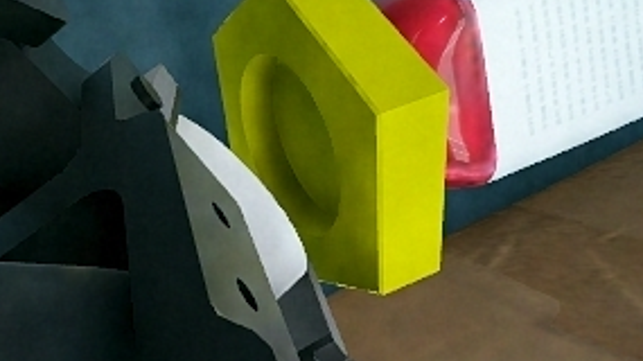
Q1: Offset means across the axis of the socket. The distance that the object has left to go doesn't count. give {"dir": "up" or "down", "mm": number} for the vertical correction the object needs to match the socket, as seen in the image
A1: {"dir": "up", "mm": 5.3}

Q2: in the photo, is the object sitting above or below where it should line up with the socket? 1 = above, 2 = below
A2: 2

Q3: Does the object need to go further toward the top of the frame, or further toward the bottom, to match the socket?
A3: Further toward the top

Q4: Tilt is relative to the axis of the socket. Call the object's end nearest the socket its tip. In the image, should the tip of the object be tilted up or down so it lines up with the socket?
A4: down

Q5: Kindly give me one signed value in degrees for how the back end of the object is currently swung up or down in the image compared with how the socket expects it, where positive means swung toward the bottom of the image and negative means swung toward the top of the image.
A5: +21.0°

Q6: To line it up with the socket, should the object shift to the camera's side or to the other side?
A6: the other side
